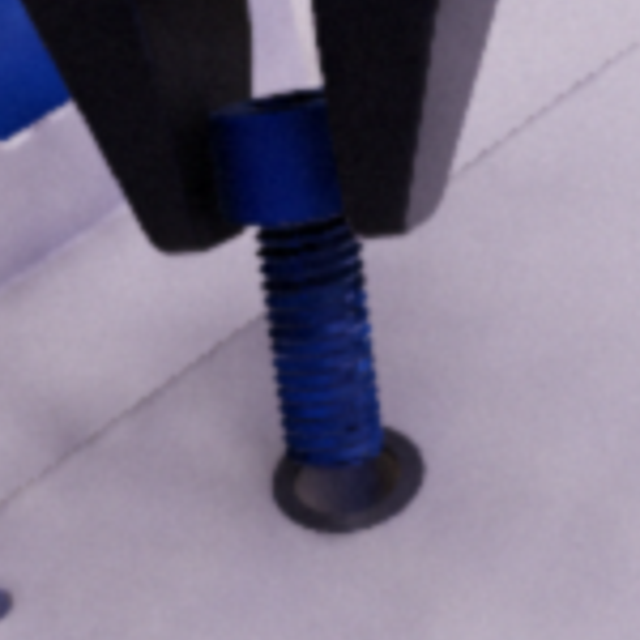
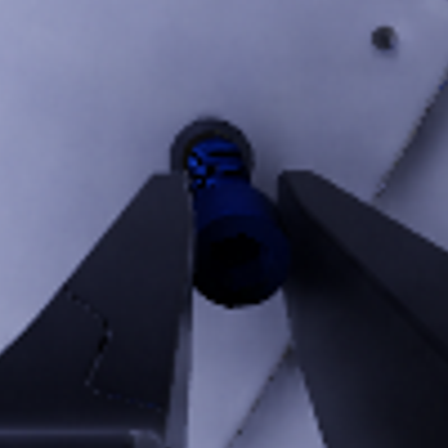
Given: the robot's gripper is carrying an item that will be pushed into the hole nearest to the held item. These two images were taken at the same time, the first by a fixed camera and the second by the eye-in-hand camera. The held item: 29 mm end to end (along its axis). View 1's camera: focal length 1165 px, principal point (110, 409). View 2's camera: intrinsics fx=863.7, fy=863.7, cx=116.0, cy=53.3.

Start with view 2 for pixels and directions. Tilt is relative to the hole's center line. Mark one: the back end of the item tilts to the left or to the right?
right
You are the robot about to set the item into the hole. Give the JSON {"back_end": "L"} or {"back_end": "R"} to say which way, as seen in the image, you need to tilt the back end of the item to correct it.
{"back_end": "L"}
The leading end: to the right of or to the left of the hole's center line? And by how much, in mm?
right, 0.5 mm
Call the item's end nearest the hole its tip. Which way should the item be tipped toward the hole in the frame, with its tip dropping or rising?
dropping
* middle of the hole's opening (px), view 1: (346, 475)
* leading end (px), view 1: (334, 450)
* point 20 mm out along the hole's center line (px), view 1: (299, 286)
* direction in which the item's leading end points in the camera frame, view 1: [0.18, 0.93, 0.33]
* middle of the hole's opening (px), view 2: (211, 160)
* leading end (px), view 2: (215, 161)
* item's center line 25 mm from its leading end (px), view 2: (235, 246)
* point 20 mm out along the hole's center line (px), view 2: (217, 166)
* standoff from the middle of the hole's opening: 2.9 mm
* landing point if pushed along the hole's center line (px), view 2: (214, 160)
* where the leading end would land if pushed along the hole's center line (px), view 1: (340, 475)
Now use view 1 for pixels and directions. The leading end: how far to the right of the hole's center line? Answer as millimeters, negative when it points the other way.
-0.5
